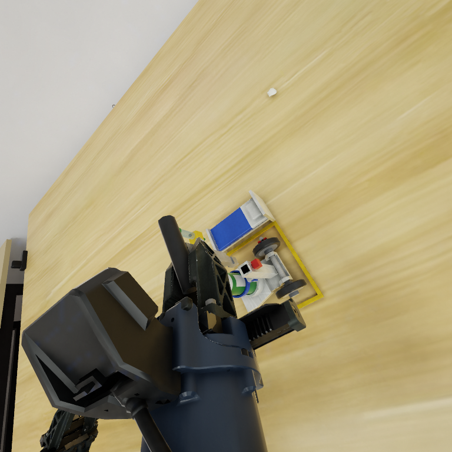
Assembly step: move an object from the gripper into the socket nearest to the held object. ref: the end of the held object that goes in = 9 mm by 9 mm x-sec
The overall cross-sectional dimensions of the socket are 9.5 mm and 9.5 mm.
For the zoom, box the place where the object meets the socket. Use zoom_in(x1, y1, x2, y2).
zoom_in(190, 210, 290, 310)
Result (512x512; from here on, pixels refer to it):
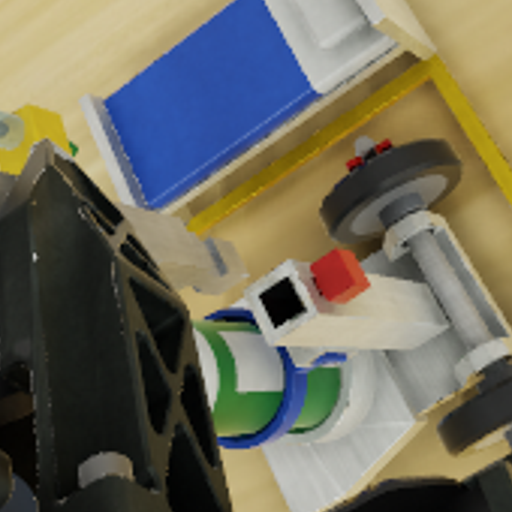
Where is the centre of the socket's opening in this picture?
(278, 302)
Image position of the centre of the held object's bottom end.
(232, 270)
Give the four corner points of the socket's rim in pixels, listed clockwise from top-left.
(253, 294), (285, 272), (305, 310), (271, 332)
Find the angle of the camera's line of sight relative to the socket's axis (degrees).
27
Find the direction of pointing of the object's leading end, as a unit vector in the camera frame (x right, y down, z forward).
[0.45, 0.23, 0.86]
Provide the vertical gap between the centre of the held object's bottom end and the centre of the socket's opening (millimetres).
17.3
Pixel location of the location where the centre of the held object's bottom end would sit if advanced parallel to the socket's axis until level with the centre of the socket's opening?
(267, 275)
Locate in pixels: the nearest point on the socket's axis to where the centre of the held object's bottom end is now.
(243, 298)
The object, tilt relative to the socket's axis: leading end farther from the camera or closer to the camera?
Farther
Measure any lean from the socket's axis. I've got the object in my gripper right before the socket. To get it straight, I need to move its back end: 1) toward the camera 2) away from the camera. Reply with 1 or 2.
2
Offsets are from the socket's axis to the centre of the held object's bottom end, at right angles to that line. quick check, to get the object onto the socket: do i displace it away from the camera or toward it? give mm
toward the camera, 3.8 mm
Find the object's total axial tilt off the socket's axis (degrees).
5
